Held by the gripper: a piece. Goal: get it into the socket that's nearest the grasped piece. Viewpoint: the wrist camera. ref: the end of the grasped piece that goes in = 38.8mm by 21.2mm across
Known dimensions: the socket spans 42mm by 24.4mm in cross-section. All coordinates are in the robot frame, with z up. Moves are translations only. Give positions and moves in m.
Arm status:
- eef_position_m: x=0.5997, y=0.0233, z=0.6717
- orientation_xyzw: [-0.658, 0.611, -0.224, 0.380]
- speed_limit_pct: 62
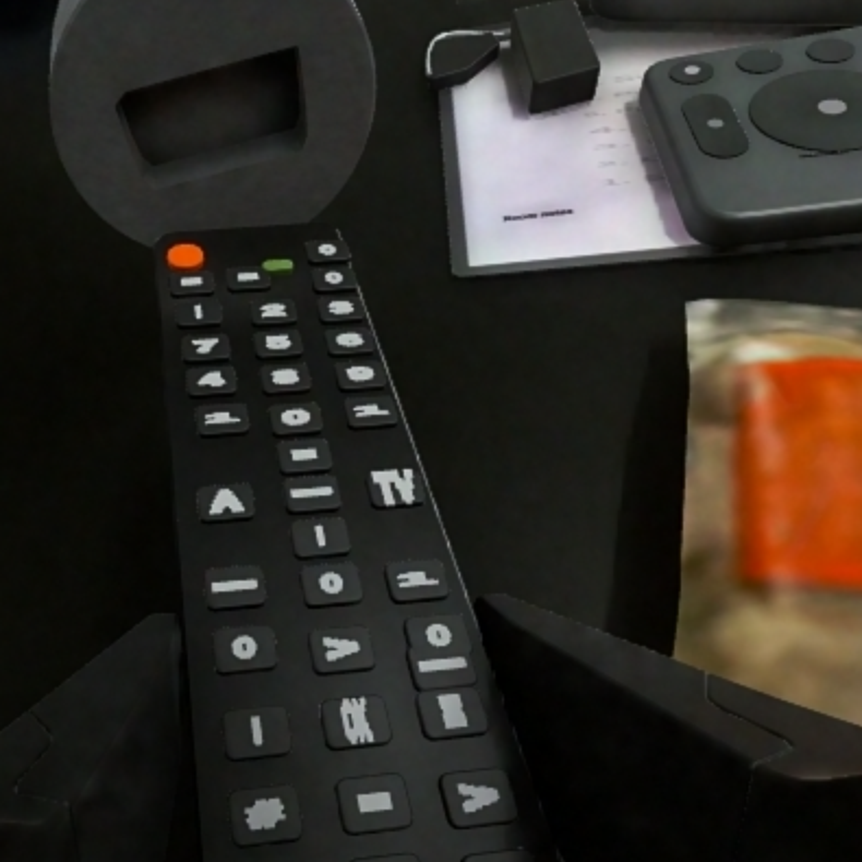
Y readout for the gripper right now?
0.0233 m
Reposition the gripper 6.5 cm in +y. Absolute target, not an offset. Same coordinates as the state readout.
x=0.5997, y=0.0883, z=0.6717
